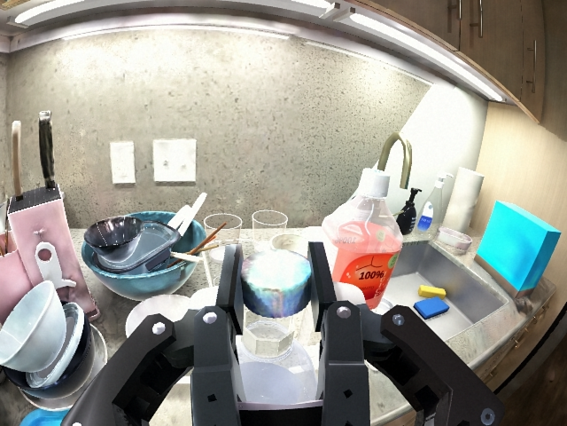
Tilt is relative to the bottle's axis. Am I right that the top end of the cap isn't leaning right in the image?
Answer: Yes
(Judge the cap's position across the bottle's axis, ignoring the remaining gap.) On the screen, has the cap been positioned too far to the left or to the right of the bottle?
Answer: It has been positioned too far to the right.
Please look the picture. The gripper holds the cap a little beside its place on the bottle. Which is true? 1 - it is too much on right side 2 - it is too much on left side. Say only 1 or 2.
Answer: 1
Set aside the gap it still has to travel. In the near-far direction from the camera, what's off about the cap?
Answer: It's too far from the camera.
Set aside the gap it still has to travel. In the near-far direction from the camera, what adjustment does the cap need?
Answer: Move it nearer the camera.
